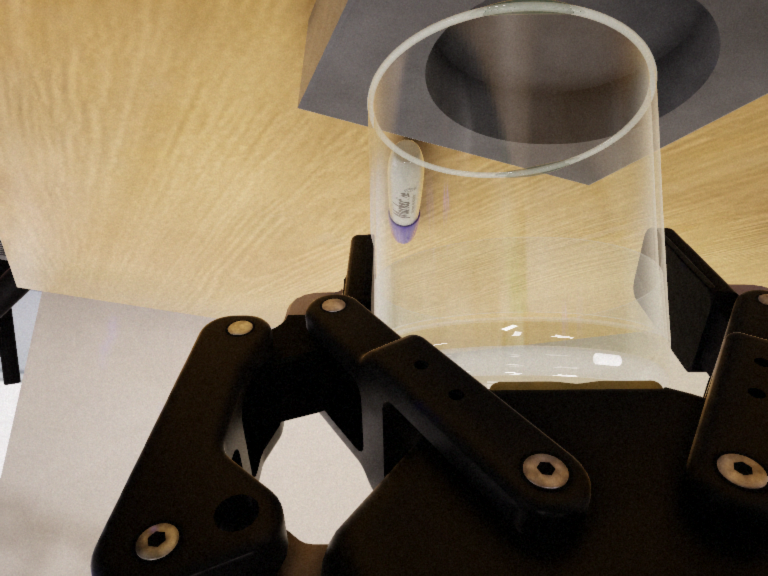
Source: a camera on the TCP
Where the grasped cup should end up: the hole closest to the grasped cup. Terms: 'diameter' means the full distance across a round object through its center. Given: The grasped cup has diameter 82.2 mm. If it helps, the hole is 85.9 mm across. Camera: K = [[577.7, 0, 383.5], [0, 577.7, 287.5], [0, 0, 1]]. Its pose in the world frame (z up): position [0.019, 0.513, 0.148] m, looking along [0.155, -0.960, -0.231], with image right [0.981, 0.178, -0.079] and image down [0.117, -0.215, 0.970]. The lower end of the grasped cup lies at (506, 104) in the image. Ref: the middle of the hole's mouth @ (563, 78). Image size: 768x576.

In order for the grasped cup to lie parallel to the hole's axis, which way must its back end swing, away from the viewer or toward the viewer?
away

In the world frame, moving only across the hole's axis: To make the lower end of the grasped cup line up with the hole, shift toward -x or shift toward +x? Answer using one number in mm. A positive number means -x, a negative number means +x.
-19.5

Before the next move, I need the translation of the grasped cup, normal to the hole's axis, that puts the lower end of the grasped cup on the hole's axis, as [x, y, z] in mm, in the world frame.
[19.5, -2.5, 0.0]

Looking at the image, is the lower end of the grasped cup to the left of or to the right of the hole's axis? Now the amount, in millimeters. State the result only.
16.8 mm left

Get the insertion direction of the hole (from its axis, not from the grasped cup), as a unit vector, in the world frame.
[0.00, 0.00, -1.00]

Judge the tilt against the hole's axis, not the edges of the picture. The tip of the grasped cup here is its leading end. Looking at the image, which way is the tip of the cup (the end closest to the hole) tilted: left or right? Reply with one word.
left

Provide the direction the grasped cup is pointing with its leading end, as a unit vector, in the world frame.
[-0.03, -0.08, -1.00]

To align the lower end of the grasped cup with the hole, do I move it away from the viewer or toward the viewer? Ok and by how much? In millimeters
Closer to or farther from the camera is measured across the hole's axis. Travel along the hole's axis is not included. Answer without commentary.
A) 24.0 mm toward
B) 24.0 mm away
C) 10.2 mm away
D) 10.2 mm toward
C

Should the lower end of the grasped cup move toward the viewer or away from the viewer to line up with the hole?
away
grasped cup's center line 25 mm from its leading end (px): (509, 179)
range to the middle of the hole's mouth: 20.1 cm
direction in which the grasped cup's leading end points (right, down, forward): [0.03, -0.95, 0.30]

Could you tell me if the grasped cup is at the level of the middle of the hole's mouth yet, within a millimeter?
no
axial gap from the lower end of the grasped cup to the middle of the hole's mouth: 14.1 mm
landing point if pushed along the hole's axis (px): (507, 62)
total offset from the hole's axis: 19.6 mm
